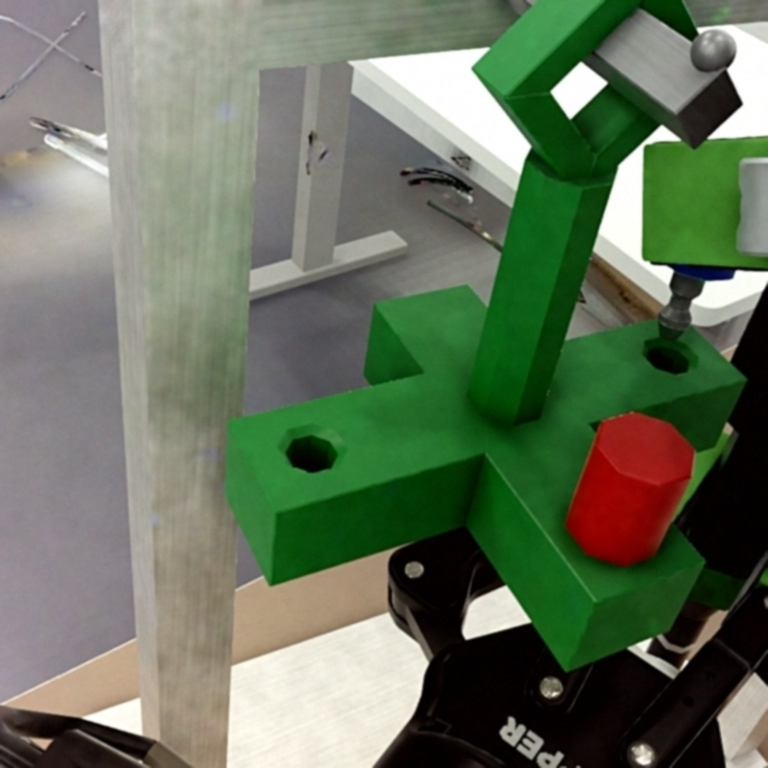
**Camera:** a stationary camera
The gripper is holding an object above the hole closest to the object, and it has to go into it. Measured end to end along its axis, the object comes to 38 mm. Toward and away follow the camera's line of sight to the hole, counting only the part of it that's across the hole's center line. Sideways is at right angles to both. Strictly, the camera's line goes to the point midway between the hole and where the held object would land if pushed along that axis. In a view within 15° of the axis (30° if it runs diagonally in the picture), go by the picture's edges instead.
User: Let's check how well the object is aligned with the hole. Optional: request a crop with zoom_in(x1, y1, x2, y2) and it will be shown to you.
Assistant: zoom_in(588, 240, 768, 420)
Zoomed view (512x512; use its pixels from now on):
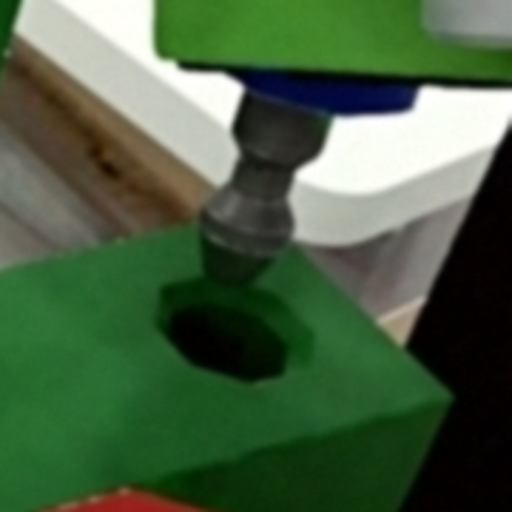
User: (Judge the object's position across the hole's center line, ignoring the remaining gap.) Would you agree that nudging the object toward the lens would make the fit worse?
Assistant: No
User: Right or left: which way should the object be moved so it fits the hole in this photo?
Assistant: right
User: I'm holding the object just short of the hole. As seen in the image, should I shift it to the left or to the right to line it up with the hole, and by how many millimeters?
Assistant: To the right, 1.9 mm
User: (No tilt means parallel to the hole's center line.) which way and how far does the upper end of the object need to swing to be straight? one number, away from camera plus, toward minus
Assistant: -13°
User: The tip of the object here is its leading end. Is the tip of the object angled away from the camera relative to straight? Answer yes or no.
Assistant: no
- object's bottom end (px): (226, 279)
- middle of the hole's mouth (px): (233, 328)
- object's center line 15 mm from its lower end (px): (290, 98)
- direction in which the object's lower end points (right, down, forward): [-0.19, 0.86, 0.47]
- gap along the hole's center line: 2.6 mm
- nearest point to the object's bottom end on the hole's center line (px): (244, 301)
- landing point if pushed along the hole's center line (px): (215, 306)
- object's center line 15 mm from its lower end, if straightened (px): (289, 119)
